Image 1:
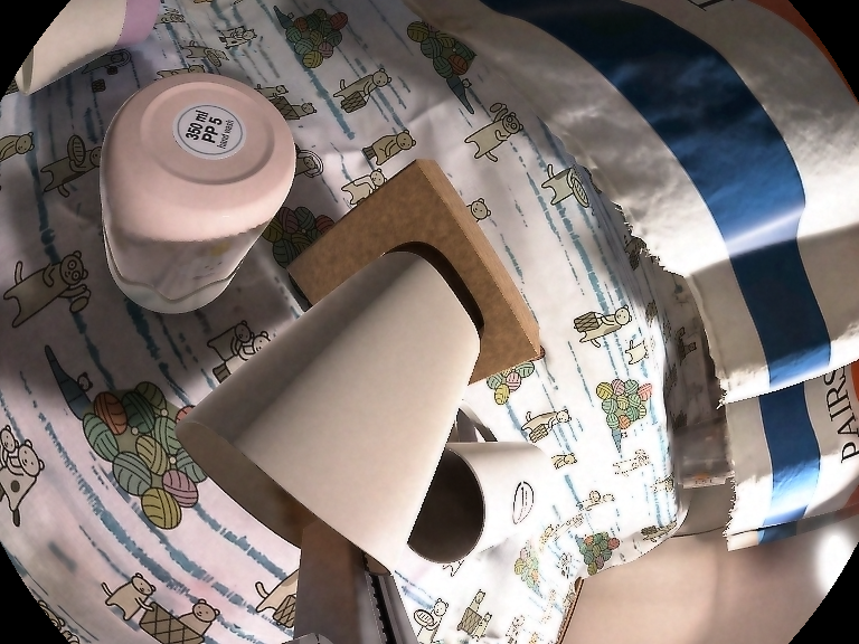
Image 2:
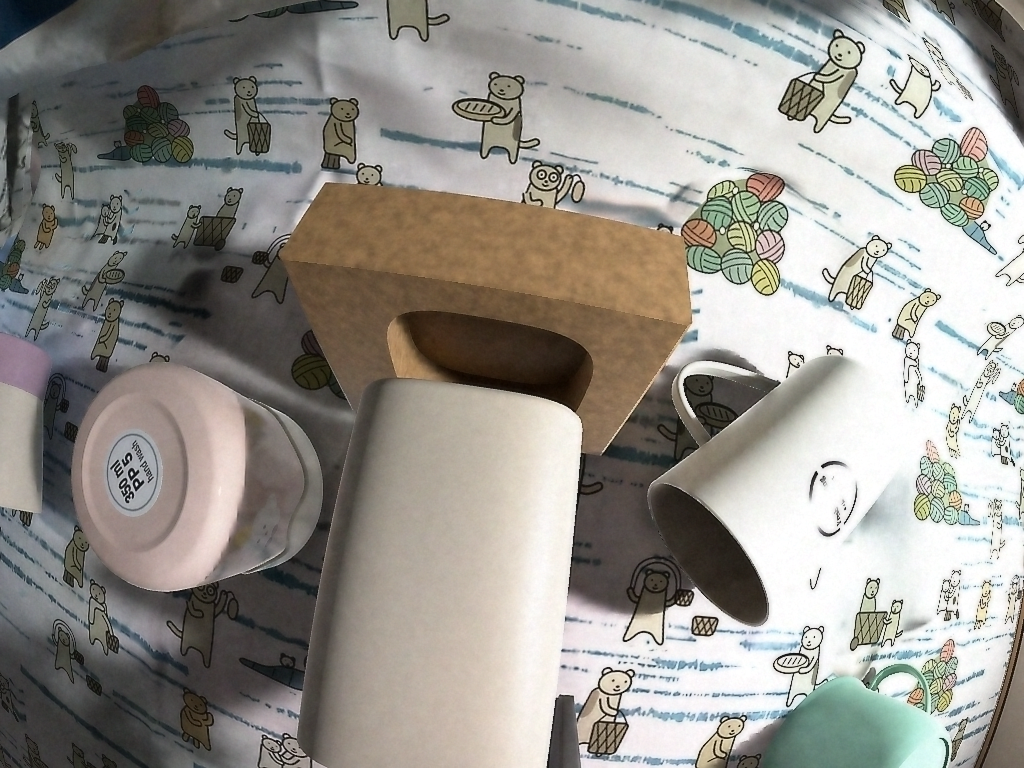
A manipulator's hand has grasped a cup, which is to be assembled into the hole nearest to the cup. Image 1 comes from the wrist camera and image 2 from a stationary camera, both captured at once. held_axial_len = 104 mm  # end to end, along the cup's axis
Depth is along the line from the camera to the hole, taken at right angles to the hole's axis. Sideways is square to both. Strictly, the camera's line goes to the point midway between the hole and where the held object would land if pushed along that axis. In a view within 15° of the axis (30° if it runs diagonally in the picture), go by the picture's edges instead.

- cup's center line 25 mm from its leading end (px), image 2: (460, 496)
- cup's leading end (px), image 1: (404, 323)

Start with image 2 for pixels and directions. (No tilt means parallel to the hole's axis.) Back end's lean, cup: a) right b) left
a

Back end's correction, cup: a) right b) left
b
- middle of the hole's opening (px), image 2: (487, 377)
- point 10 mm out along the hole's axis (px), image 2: (481, 403)
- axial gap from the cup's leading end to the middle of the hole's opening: 17.9 mm
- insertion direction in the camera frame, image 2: [0.16, -0.86, 0.48]
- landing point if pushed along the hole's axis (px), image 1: (415, 308)
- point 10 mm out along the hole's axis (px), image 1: (405, 321)

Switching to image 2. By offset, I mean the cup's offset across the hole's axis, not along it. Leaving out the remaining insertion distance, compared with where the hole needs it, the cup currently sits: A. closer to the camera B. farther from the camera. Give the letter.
A
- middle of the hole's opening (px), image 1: (411, 313)

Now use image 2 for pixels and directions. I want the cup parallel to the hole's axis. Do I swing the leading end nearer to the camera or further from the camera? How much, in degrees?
7° further

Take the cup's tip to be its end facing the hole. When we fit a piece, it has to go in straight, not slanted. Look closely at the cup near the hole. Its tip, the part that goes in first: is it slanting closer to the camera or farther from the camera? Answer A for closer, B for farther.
A
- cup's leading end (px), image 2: (473, 419)
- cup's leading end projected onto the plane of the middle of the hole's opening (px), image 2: (483, 371)
